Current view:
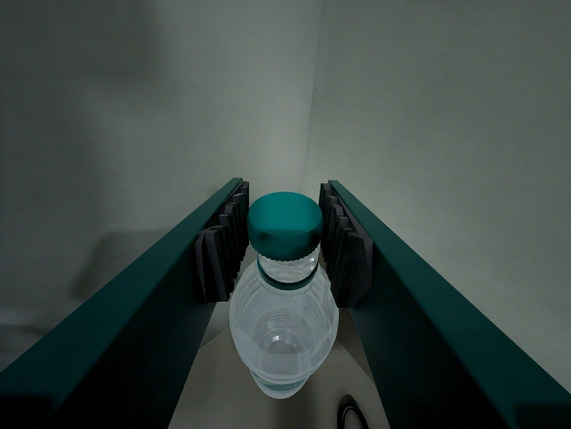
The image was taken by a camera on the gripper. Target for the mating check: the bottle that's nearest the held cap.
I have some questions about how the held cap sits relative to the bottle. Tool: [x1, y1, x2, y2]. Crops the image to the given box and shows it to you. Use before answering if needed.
[230, 180, 350, 300]
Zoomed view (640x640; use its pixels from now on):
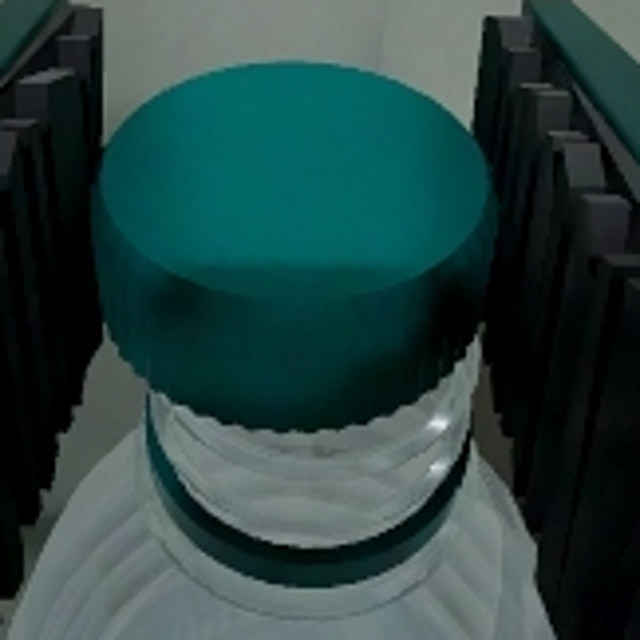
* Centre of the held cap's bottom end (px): (292, 275)
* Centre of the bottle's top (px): (314, 325)
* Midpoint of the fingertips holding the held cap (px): (292, 132)
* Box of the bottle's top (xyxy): [147, 213, 482, 476]
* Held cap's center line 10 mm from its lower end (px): (294, 182)
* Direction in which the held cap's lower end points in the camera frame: [-0.02, 0.78, 0.62]
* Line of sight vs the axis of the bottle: 40°
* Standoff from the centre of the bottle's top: 3 mm
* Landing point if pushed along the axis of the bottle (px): (291, 299)
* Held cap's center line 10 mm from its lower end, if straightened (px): (296, 186)
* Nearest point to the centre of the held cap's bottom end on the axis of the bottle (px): (316, 302)
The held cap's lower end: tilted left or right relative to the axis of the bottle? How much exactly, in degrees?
Right, 1°
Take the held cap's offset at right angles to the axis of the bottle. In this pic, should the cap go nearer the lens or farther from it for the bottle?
Nearer
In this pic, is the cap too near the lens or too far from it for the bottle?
Too far
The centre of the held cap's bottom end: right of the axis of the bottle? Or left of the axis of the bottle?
Left
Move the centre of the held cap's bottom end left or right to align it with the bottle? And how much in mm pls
Right, 2 mm
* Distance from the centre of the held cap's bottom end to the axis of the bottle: 3 mm
